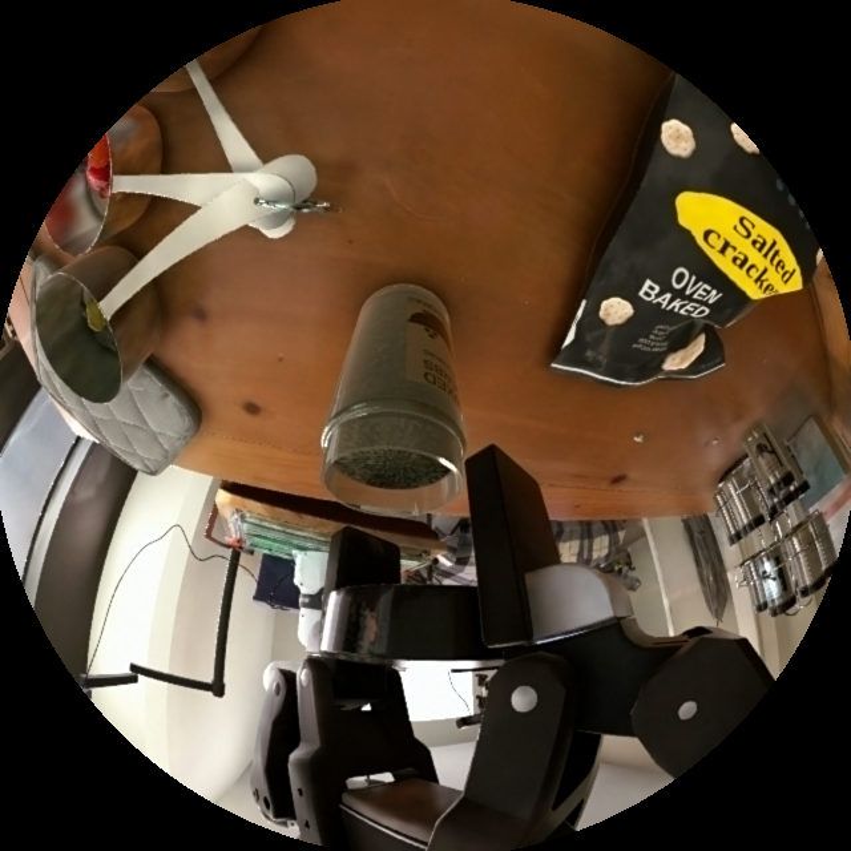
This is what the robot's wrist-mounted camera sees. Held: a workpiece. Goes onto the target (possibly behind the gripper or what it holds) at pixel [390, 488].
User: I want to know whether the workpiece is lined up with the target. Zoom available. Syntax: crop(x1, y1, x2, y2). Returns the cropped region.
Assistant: crop(190, 300, 570, 680)
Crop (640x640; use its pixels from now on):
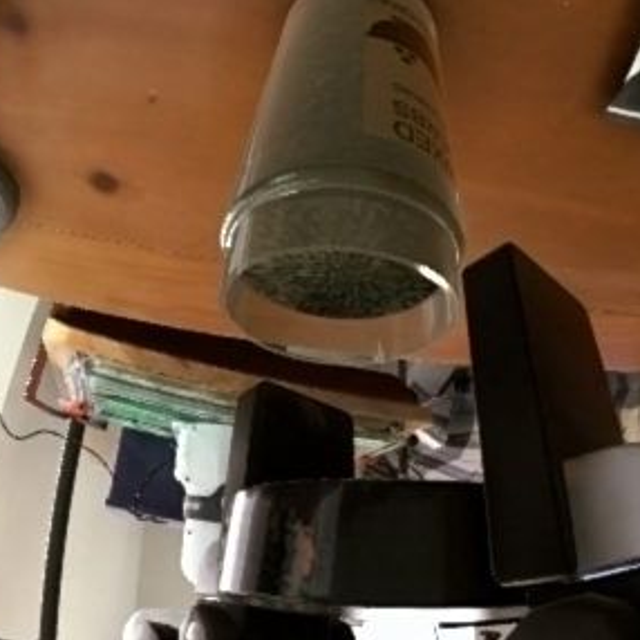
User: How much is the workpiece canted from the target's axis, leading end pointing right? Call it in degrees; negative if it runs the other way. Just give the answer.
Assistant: 3
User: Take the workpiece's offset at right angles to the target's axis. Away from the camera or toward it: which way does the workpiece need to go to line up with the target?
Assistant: away
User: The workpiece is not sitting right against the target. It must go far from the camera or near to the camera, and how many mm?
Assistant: Far from the camera, by 4.4 mm.
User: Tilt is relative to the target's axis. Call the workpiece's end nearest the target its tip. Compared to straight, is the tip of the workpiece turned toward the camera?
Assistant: No
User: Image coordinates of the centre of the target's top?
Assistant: (337, 318)
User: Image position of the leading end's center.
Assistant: (402, 527)
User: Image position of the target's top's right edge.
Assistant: (459, 320)
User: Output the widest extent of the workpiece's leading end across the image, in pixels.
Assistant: 347
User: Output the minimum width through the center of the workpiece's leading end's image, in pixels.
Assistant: 76
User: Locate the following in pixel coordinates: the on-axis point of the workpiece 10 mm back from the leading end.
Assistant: (400, 600)
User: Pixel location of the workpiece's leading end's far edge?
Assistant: (392, 553)
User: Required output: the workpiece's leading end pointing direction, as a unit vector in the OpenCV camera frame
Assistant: [0.03, -0.67, 0.75]
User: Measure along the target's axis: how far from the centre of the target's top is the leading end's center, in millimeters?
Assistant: 34.0 mm
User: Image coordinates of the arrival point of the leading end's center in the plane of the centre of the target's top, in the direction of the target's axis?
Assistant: (398, 306)
